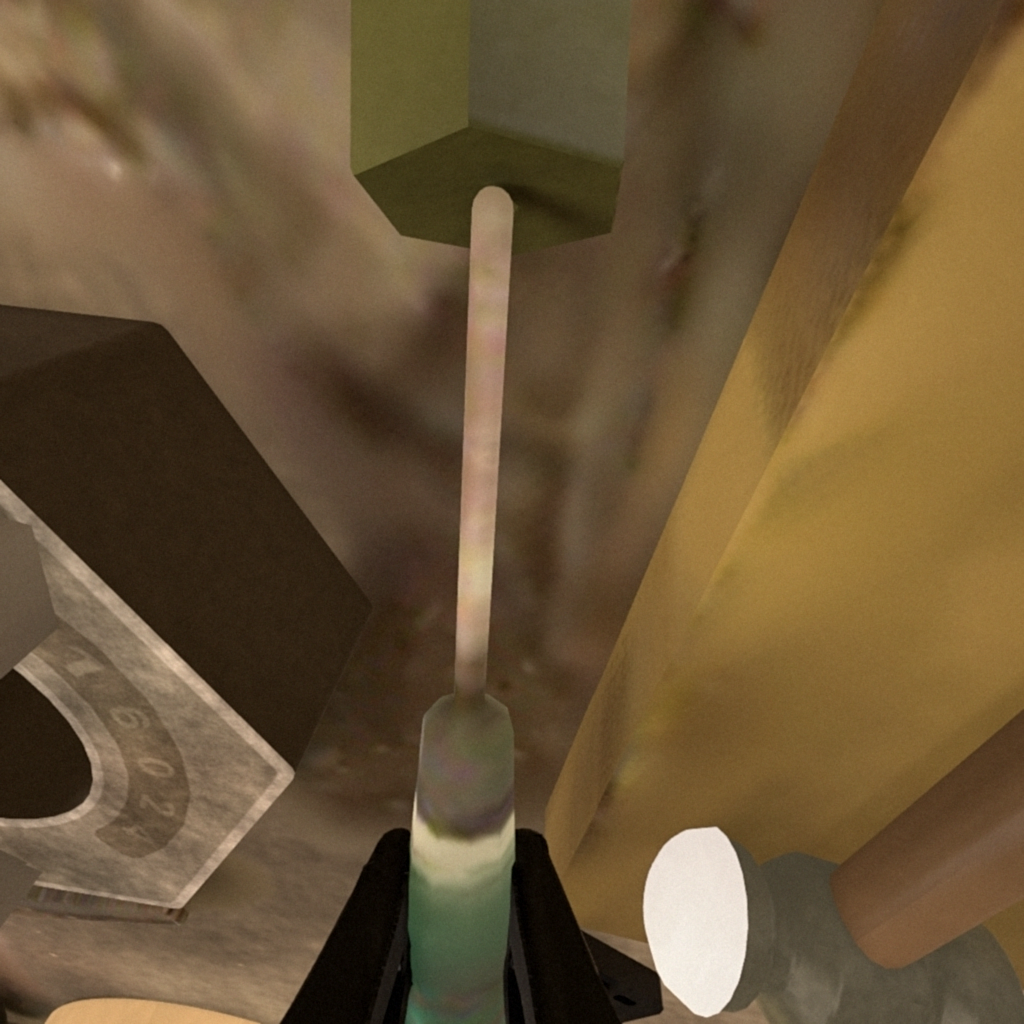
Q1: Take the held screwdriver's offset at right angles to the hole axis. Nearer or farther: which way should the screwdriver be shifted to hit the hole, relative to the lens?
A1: Farther
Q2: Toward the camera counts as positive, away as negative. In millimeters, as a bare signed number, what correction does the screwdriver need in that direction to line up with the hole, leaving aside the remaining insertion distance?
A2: -5.6
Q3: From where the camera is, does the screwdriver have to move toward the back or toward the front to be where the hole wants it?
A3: back
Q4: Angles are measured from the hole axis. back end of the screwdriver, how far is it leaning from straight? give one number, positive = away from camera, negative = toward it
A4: +14°
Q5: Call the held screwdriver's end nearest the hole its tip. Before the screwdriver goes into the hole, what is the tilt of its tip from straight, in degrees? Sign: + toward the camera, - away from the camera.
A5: +14°
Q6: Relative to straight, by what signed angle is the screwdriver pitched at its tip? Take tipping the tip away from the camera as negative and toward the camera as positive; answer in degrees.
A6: +14°
